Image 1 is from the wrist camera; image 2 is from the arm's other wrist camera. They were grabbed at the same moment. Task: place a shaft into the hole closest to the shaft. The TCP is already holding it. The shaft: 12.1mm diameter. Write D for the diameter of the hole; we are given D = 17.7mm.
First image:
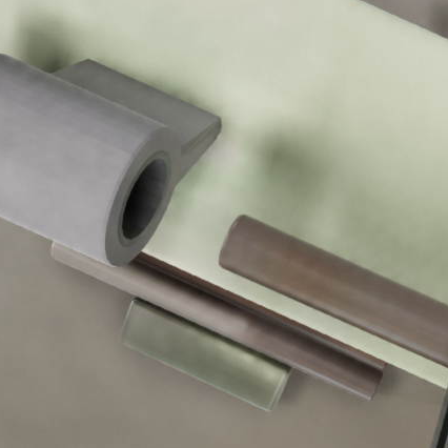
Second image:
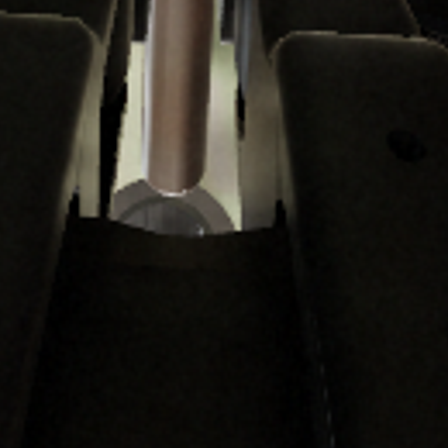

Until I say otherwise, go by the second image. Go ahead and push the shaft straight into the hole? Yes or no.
Yes. It's lined up and straight, so slide it straight in.
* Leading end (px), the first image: [229, 239]
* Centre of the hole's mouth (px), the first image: [145, 199]
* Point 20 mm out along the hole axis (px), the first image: [235, 239]
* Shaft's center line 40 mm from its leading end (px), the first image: [406, 317]
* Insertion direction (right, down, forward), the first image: [-0.91, -0.41, 0.01]
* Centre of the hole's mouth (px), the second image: [161, 250]
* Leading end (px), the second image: [173, 166]
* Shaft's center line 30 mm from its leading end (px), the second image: [178, 25]
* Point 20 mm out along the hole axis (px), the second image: [162, 165]
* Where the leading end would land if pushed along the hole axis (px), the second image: [171, 244]
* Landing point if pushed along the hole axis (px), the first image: [148, 202]
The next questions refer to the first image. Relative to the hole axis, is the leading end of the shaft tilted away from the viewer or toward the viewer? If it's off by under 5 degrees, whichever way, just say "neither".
neither
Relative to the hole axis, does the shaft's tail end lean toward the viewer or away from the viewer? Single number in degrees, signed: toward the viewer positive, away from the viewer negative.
-1.4
